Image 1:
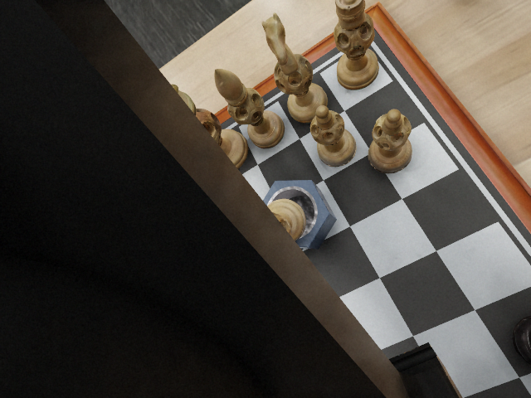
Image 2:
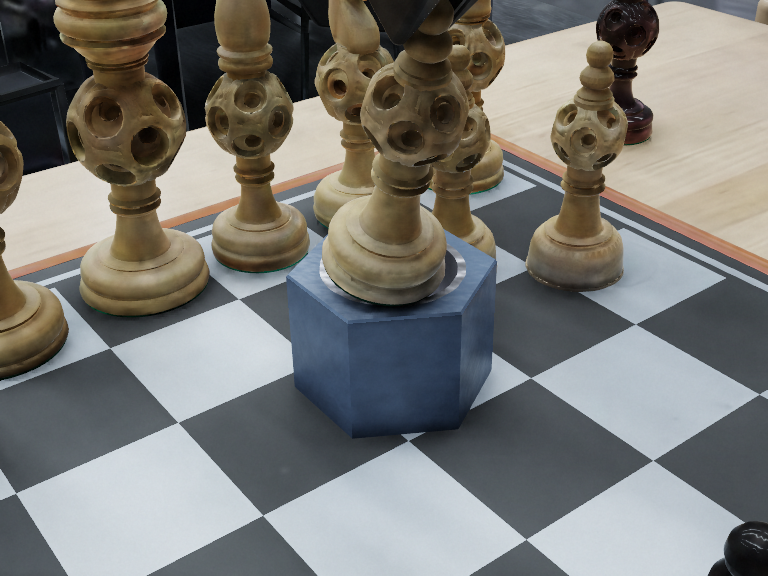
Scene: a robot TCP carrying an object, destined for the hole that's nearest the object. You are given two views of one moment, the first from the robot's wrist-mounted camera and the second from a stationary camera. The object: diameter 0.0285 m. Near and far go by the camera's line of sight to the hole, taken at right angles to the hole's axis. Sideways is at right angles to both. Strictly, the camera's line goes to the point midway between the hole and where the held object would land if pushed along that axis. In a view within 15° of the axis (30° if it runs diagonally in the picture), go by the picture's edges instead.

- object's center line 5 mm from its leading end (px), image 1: (282, 222)
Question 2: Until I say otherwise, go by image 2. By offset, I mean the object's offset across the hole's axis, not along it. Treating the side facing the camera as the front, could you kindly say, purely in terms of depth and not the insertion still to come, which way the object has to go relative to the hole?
Toward the back
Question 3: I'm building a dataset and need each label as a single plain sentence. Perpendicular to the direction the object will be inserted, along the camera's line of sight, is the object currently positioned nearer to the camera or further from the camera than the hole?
It is positioned nearer to the camera.
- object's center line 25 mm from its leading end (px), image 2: (399, 177)
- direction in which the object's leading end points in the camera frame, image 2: [-0.14, 0.70, 0.70]
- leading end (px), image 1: (284, 221)
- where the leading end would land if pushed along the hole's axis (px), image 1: (286, 222)
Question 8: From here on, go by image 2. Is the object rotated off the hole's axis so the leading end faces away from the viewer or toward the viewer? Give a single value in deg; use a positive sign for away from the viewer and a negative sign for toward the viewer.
13
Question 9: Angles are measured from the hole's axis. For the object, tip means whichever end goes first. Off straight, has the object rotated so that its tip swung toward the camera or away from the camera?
Away from the camera
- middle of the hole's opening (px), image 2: (392, 266)
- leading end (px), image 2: (383, 262)
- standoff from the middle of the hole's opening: 5 mm
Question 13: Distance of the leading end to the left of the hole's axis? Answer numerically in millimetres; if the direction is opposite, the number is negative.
2
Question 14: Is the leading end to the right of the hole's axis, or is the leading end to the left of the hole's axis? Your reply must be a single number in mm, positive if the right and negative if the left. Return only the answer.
-2
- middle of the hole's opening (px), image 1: (291, 212)
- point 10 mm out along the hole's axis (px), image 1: (286, 210)
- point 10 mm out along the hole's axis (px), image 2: (392, 229)
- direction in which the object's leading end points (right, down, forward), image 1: [0.23, -0.07, 0.97]
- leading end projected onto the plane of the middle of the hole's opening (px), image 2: (383, 281)
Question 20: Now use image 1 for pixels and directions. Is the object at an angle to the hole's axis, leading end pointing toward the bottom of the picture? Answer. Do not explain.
no
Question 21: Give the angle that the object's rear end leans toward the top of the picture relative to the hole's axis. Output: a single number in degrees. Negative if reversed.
-10
